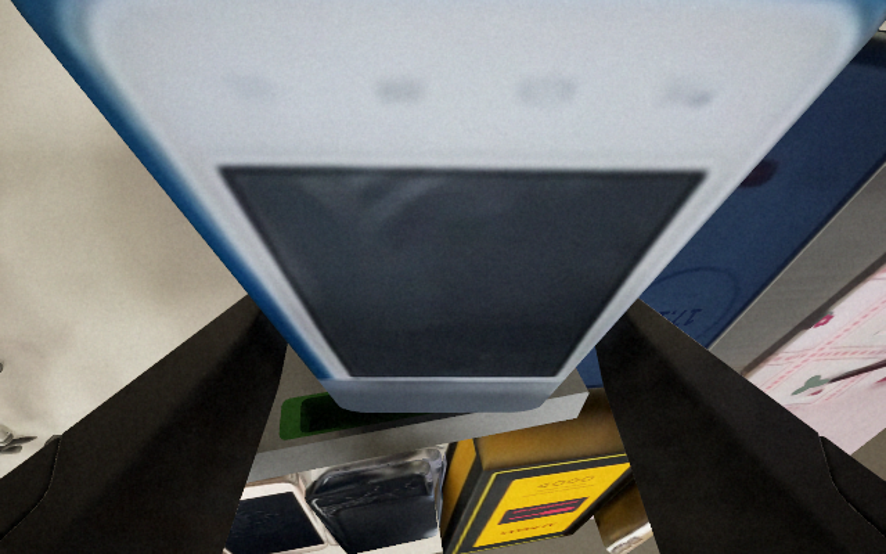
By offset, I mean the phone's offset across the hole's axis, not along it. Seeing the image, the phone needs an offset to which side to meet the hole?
The left
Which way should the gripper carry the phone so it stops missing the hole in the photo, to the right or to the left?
It should carry it to the left.
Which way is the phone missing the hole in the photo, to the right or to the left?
It's missing it to the right.
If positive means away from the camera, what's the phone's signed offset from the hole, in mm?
-1.5 mm
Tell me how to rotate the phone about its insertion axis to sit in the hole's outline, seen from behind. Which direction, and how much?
Counterclockwise, 11 degrees
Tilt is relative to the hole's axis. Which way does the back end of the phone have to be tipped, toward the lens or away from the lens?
Away from the lens
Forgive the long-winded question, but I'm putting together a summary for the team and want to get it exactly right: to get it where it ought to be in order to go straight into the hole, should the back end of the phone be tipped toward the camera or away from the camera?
Away
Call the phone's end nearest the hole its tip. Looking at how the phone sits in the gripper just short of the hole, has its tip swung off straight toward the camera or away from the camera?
Its tip has swung 15° away from the camera.
